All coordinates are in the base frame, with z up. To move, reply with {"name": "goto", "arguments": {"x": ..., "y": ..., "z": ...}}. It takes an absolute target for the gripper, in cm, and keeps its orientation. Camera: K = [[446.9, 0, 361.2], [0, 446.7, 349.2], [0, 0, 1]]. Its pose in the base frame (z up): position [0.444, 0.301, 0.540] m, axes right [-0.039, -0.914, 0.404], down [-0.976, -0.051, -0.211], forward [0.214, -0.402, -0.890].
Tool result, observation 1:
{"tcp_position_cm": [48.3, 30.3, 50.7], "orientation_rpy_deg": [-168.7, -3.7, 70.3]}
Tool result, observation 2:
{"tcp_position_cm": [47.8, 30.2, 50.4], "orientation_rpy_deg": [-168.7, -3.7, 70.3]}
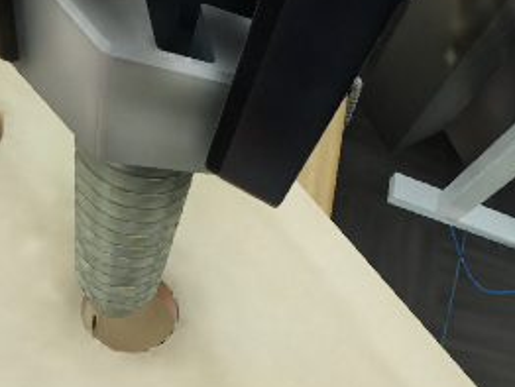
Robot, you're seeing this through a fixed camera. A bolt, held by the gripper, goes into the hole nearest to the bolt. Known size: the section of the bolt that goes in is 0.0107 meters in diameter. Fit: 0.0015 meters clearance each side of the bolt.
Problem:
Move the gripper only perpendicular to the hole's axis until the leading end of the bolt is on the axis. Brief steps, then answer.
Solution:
Now at [47.8, 30.2, 50.4]
Move by [-0.1, -0.2, 0.0]
x: 47.8 - 0.1 = 47.7
y: 30.2 - 0.2 = 30.0
z: 50.4 + 0.0 = 50.4
=> {"name": "goto", "arguments": {"x": 47.7, "y": 30.0, "z": 50.4}}
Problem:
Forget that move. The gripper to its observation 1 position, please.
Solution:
{"name": "goto", "arguments": {"x": 48.3, "y": 30.3, "z": 50.7}}
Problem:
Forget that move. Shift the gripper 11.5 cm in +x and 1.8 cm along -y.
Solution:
{"name": "goto", "arguments": {"x": 59.3, "y": 28.4, "z": 50.4}}
